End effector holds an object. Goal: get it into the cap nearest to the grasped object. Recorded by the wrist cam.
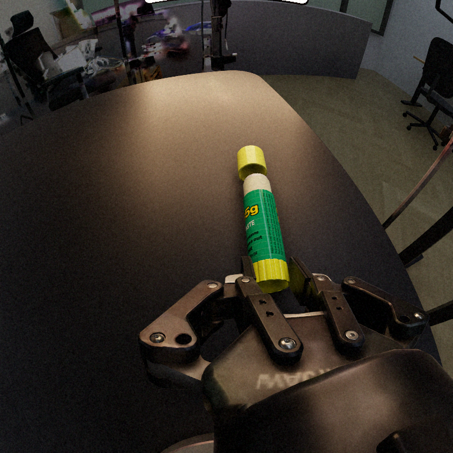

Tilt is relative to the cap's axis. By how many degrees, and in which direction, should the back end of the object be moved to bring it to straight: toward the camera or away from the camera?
3°, away from the camera
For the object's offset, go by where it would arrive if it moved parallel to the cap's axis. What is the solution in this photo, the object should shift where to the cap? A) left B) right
A
